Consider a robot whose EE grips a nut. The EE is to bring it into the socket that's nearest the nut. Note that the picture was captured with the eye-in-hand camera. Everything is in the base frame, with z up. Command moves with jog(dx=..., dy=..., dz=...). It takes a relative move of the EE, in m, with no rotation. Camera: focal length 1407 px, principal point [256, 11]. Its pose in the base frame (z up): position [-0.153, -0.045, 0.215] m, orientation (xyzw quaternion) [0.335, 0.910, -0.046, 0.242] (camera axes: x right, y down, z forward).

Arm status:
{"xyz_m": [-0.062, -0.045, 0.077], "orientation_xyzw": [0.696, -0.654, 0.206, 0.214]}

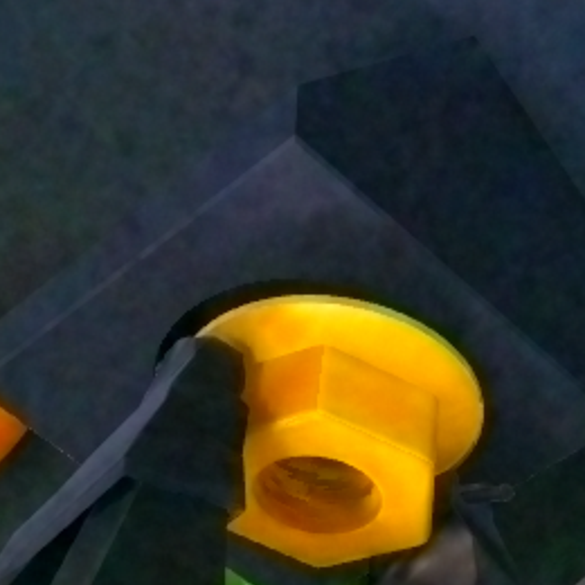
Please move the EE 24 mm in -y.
jog(dx=0.000, dy=-0.024, dz=0.000)
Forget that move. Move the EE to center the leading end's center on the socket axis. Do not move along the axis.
jog(dx=0.014, dy=0.006, dz=-0.004)
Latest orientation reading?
[0.696, -0.654, 0.206, 0.214]
